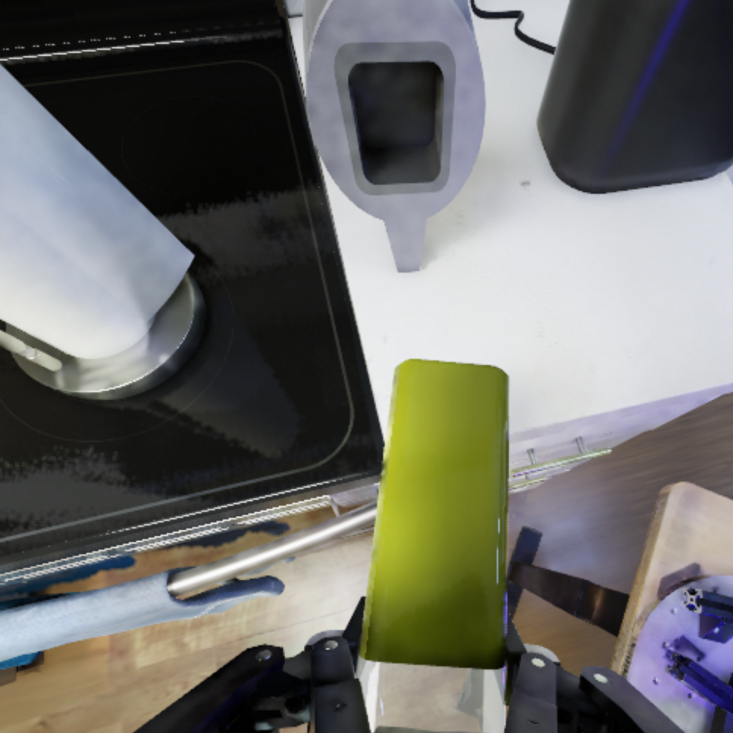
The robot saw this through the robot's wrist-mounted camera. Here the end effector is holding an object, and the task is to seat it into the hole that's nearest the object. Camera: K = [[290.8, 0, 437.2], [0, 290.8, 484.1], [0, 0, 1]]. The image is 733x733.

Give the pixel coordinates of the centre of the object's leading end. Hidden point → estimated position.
(449, 391)
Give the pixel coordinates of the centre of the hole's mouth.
(399, 131)
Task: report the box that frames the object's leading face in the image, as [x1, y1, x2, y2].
[396, 355, 510, 417]
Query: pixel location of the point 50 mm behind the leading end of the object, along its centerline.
(443, 477)
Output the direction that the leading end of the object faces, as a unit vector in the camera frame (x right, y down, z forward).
[0.07, -0.97, 0.24]
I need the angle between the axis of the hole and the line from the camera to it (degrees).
28°
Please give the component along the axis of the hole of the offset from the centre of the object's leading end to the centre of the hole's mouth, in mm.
204.0 mm
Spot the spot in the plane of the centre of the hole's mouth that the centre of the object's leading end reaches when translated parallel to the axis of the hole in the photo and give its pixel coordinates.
(411, 122)
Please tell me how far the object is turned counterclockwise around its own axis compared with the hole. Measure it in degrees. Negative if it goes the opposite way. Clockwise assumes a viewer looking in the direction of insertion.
0
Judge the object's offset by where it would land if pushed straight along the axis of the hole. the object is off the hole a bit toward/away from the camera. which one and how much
toward, 3.2 mm
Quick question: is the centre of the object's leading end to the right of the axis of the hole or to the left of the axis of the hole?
right
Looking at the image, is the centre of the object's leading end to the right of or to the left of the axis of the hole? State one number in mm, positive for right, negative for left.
8.9
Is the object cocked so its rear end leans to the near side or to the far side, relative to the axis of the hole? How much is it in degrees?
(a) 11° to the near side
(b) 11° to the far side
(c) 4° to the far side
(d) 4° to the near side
d
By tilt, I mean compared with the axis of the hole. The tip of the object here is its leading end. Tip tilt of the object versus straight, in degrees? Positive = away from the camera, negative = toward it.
+4°
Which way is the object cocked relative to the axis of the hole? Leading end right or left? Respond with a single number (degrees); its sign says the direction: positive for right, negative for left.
11
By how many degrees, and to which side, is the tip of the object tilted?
11° to the right
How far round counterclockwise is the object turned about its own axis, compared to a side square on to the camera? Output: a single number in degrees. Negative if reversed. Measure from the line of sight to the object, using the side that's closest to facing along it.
-2
